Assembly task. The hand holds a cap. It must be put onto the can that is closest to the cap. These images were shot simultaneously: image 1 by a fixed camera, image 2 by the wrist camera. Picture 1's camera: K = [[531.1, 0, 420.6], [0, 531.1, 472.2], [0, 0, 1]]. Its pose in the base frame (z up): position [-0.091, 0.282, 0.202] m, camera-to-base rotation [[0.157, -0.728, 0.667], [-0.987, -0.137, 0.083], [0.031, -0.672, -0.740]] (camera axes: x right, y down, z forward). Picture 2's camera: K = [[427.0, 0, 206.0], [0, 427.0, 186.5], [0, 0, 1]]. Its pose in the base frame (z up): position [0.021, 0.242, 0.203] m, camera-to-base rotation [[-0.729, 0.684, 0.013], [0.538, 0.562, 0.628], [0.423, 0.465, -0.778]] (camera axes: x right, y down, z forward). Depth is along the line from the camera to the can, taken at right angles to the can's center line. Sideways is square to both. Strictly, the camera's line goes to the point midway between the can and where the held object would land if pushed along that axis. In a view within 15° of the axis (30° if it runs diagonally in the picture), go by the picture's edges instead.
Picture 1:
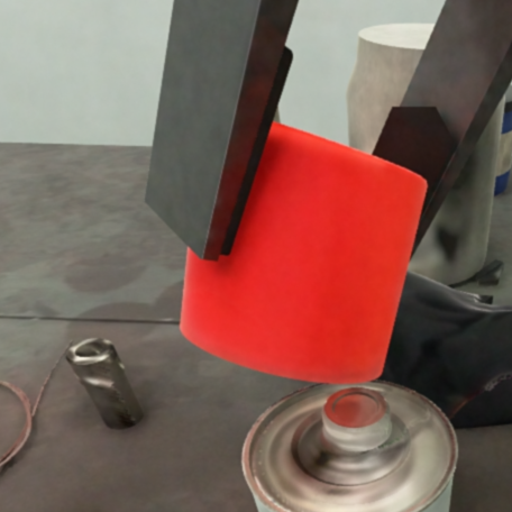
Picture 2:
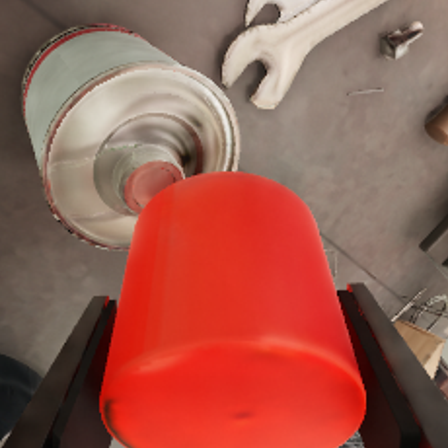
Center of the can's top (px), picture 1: [355, 406]
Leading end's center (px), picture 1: [287, 345]
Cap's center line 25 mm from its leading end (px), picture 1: [303, 255]
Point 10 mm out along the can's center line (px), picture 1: [353, 381]
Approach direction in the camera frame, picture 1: [-0.03, 0.67, 0.74]
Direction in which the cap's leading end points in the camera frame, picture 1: [-0.28, 0.86, 0.42]
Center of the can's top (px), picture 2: [154, 188]
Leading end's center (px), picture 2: [225, 248]
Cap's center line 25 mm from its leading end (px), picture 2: [227, 316]
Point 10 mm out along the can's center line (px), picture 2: [165, 204]
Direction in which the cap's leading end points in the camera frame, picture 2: [0.01, -0.58, 0.81]
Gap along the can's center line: 23.4 mm
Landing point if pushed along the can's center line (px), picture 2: [194, 209]
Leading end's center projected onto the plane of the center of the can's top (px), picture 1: [298, 407]
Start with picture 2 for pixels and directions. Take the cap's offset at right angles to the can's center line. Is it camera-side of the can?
No.
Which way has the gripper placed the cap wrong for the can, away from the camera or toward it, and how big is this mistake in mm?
Away from the camera, 17.0 mm.
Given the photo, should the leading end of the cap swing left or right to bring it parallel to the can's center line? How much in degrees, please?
25° left
